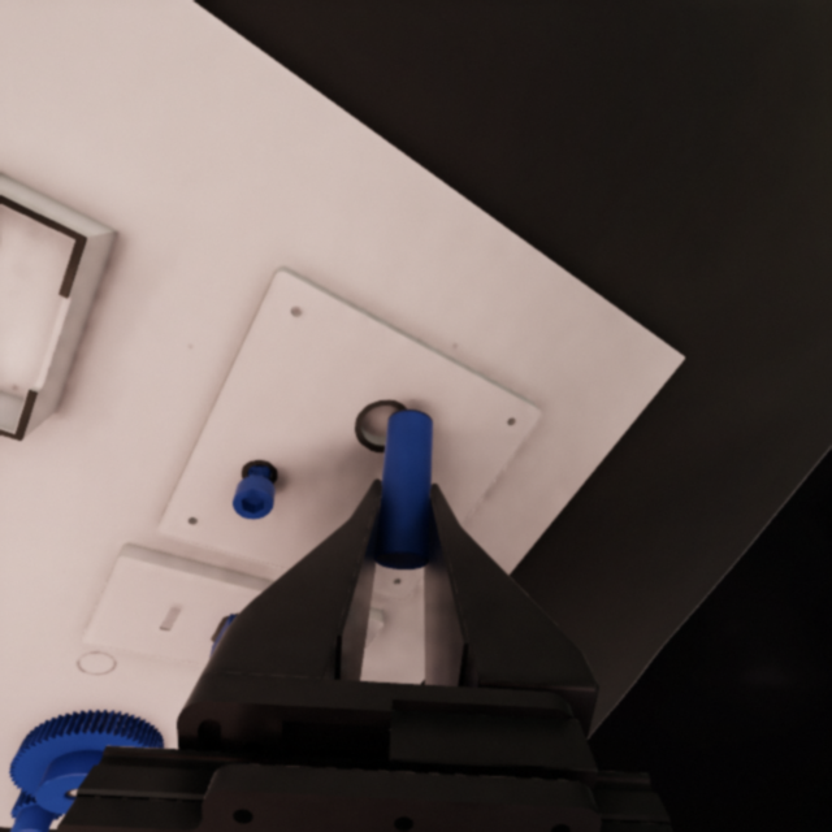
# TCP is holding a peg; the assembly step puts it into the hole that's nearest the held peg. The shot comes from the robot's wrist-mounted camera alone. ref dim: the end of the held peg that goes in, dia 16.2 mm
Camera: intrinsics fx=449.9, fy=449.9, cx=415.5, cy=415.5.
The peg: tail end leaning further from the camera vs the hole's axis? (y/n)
Yes
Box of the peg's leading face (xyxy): [387, 408, 433, 433]
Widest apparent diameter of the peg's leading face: 45 px
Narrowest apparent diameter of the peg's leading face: 26 px
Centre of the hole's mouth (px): (384, 426)
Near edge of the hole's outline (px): (377, 406)
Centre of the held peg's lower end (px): (410, 421)

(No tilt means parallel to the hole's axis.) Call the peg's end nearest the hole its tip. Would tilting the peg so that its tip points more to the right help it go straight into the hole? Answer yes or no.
no

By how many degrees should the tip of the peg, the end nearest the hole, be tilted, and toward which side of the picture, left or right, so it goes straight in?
19° to the left
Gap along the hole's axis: 7.1 mm

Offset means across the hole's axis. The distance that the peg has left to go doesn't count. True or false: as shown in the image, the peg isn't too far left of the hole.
True
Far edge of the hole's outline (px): (390, 445)

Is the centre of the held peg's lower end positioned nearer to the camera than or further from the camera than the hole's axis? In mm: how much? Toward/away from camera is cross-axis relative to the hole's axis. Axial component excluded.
2.4 mm nearer
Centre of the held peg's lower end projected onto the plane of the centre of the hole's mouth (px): (407, 412)
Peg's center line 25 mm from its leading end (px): (406, 484)
